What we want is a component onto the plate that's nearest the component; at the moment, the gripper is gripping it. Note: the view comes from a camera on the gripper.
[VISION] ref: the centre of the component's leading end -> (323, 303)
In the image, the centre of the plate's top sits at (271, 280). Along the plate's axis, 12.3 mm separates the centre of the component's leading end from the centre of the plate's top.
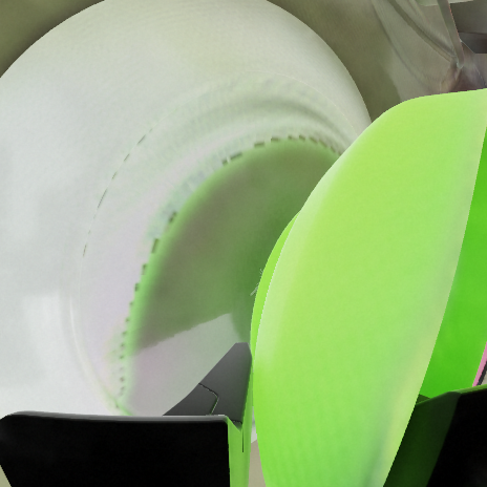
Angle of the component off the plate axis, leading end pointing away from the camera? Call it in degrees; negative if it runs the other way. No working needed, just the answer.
-4
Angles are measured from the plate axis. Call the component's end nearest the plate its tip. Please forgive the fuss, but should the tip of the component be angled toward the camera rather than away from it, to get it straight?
No
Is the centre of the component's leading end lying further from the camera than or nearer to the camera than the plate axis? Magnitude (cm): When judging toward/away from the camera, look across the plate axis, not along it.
2.01 cm further
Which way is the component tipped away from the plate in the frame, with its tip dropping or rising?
dropping
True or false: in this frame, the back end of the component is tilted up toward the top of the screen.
True
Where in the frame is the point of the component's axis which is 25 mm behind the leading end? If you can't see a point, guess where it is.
(379, 320)
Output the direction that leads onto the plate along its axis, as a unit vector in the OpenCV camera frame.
[-0.61, -0.33, 0.72]
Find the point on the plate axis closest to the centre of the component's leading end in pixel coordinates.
(295, 290)
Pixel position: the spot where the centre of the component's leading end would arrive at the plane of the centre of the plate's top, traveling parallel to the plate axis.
(300, 293)
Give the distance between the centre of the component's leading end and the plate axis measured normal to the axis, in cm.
2.01
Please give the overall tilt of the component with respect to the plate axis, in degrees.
8
